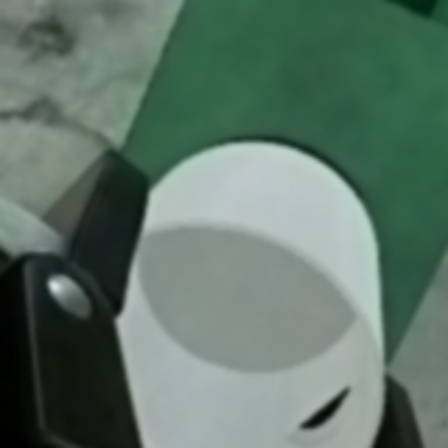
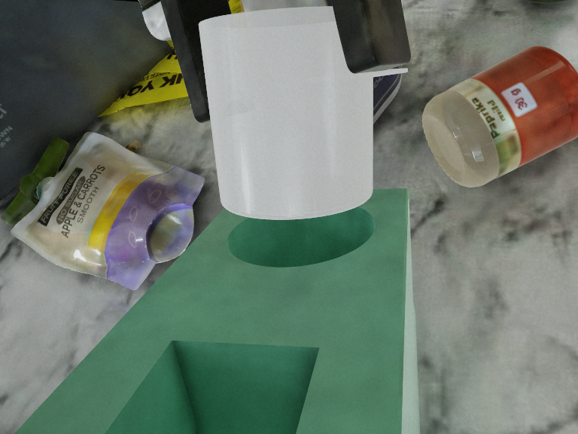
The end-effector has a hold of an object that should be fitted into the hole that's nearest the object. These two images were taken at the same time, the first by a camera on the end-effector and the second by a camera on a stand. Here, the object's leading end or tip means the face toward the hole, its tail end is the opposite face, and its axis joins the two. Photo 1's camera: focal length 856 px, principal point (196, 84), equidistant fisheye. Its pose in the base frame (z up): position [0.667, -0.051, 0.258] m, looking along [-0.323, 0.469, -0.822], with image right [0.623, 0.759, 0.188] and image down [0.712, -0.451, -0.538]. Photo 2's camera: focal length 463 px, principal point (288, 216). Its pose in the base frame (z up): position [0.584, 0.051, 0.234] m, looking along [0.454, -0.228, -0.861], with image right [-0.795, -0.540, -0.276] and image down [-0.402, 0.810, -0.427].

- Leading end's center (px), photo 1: (253, 262)
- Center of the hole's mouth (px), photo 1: (256, 256)
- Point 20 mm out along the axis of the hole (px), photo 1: (251, 287)
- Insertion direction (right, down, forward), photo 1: [0.11, -0.07, 0.99]
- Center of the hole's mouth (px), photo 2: (300, 229)
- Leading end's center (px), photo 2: (296, 196)
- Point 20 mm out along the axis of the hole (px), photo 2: (291, 167)
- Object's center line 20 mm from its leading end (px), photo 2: (292, 128)
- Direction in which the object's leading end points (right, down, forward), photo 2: [0.07, 0.95, 0.31]
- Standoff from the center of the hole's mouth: 11.5 mm
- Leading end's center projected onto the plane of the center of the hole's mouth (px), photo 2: (301, 231)
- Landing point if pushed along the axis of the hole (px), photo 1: (256, 246)

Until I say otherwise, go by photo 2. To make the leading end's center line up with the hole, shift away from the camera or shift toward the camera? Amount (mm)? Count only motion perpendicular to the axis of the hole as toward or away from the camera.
Away, 1.9 mm

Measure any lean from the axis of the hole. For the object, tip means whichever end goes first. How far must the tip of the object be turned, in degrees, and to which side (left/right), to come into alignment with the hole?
4 degrees, right

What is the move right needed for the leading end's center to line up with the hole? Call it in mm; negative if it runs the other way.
-0.3

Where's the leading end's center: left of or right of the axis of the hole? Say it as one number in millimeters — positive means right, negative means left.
0.3

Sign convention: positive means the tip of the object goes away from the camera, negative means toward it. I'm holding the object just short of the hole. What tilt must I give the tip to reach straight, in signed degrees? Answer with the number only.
5

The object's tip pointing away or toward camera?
toward

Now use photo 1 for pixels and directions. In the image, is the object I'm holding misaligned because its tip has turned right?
Yes

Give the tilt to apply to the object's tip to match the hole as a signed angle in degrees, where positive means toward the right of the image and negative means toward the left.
-4°

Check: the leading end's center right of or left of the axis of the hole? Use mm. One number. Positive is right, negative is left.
-0.3
